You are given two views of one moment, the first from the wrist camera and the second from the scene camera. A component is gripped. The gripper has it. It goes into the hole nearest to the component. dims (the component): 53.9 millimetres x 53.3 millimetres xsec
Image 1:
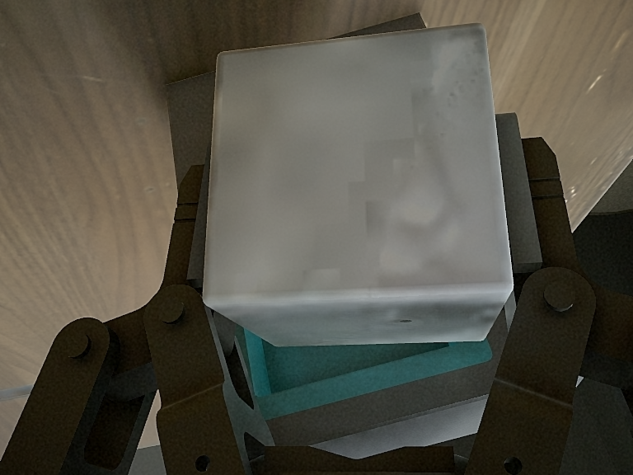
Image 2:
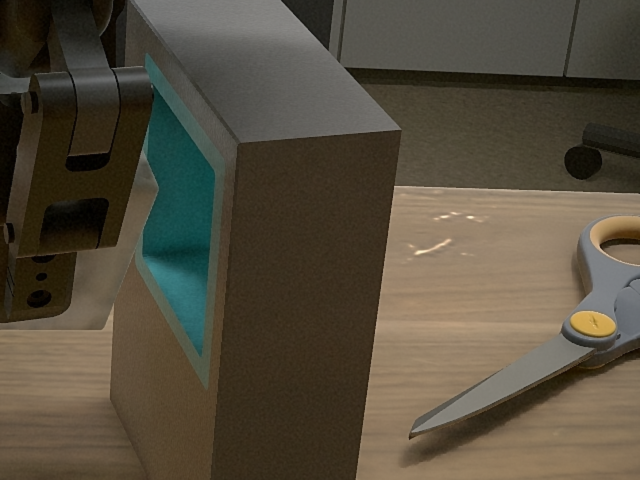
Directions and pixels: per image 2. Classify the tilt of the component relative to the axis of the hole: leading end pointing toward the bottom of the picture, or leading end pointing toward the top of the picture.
Down
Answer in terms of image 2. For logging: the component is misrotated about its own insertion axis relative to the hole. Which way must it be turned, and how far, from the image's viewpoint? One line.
counterclockwise 14.2 degrees
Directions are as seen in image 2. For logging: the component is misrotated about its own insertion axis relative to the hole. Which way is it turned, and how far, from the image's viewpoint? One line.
clockwise 14.2 degrees
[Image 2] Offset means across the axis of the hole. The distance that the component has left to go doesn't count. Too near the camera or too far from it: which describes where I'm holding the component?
Too far from it.
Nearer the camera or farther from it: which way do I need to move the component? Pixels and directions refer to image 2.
Nearer the camera.
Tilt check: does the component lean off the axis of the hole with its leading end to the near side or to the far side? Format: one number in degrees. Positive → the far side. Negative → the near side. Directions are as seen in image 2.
8.0
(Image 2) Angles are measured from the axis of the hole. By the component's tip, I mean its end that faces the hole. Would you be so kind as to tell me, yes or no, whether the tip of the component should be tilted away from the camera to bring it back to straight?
No
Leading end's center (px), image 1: (373, 244)
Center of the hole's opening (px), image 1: (333, 278)
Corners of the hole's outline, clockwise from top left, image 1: (226, 224), (401, 176), (461, 342), (255, 398)
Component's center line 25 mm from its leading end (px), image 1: (363, 211)
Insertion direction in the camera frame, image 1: [0.16, 0.49, 0.86]
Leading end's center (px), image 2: (106, 196)
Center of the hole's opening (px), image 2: (175, 217)
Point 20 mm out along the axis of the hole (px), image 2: (105, 224)
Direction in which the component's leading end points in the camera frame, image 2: [0.87, 0.03, 0.49]
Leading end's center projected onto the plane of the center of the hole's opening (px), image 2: (162, 191)
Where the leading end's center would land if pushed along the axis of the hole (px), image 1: (377, 271)
